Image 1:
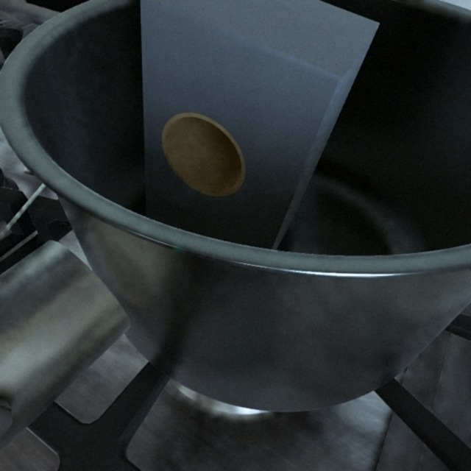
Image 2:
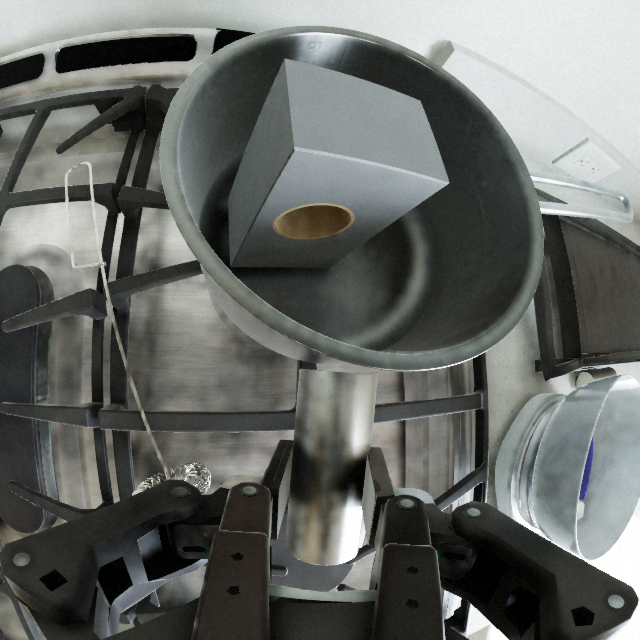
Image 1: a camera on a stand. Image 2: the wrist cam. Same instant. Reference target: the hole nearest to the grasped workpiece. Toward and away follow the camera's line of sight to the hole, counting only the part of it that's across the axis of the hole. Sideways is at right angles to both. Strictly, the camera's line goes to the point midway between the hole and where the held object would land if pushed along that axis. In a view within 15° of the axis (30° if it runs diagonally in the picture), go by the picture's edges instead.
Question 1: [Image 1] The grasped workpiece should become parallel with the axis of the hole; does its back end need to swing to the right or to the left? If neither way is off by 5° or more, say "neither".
Right
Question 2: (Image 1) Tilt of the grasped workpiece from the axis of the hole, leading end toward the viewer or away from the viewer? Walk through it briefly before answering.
Leading end at [89, 285]
20 mm back along its center line: [22, 341]
If it were straight, that would be at [31, 348]
The difference has a component of 2.0 px away from the viewer
At about 0.69 px/mm, that's 2.0 / 0.69 = 2.9 mm
Its back end leans asin(2.9 / 20) = 8° that way, so its leading end points toward the viewer
Answer: Toward
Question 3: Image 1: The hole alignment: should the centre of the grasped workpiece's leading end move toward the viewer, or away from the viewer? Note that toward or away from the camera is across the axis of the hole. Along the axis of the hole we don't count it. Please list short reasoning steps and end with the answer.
Image 1: leading end at [89, 285], hole at [202, 157]
Image 2: leading end at [338, 372], hole at [313, 223]
Let g be the gap along the axis, d the offset away from image 1's camera, and s the offset to the right in image 1
s ≈ 1.4 mm
In image 1 it looks 45.3 mm out along the axis: 0.73 g + 0.69 d = 45.3
In image 2 it looks 2.6 mm across the axis (right is positive): -0.79 d + 0.61 s = 2.6
Solving: g = 64.1 mm, d = -2.2 mm
Answer: Away
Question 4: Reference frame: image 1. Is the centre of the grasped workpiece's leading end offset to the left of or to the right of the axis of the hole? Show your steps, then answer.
Leading end at [89, 285], hole at [202, 157]
Gap along the axis ≈ 64.5 mm
Pushed straight in, it lands at [207, 157]
Its miss has a component of 3.9 px to the right
Scale that way ≈ 2.73 px/mm
Offset = 3.9 / 2.73 = 1.4 mm
Answer: Right
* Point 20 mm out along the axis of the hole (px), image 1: [173, 188]
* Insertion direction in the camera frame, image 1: [0.44, -0.66, 0.61]
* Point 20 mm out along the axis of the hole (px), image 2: [319, 265]
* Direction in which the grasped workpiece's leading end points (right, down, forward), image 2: [0.09, -0.98, 0.16]
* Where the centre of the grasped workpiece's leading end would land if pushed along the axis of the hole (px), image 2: [319, 222]
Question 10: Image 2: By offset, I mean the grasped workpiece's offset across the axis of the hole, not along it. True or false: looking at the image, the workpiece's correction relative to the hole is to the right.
False
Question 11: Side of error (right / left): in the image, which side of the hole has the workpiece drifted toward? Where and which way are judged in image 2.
Right
